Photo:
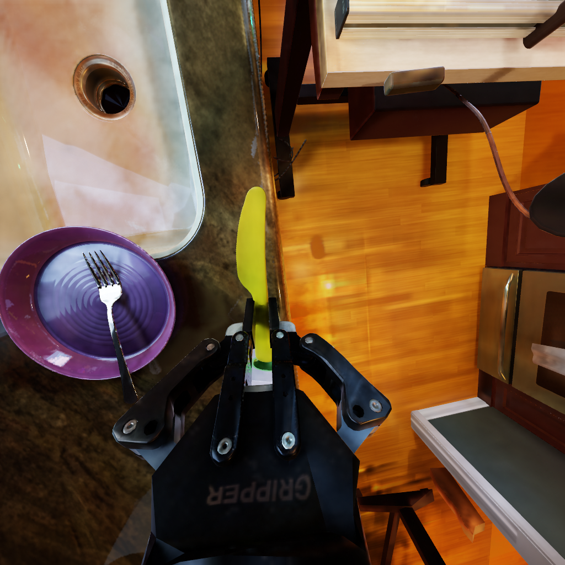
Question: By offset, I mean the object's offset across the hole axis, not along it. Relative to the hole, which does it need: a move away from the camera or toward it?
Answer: toward

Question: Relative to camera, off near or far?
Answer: Far

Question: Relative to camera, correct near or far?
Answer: Near

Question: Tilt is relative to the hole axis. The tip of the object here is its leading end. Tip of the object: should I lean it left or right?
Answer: Left.

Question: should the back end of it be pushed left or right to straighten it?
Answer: right
